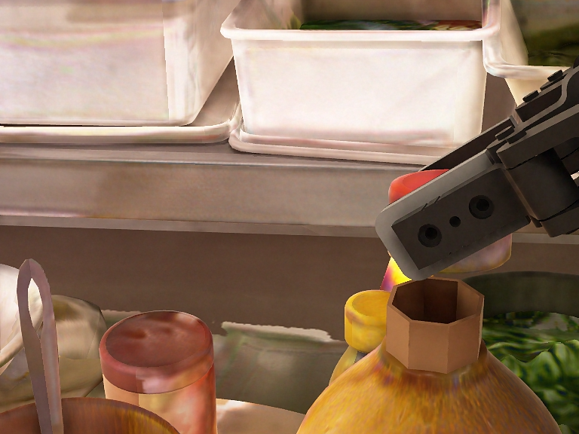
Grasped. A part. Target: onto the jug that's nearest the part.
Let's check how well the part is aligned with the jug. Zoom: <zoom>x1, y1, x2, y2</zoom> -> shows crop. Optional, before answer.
<zoom>340, 130, 550, 340</zoom>
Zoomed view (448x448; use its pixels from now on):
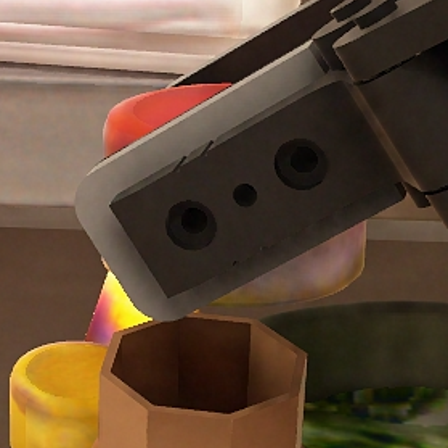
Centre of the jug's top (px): (204, 362)
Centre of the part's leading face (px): (231, 265)
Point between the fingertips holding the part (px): (188, 185)
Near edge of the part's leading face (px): (230, 310)
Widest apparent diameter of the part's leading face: 262 px
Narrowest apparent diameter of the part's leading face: 84 px
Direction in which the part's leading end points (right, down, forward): [0.02, 0.96, 0.29]
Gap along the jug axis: 18.3 mm
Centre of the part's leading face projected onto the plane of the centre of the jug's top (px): (226, 379)
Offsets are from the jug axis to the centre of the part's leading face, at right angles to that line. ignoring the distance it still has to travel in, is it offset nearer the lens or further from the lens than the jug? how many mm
nearer the lens, 4.3 mm
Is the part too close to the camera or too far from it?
Too close
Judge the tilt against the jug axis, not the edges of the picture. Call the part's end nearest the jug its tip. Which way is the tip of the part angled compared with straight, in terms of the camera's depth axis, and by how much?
Toward the camera, 10°
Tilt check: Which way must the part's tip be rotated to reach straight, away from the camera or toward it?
The tip must be rotated 10° away from the camera.
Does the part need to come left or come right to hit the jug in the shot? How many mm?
Left, 3.2 mm
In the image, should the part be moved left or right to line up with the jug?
Left
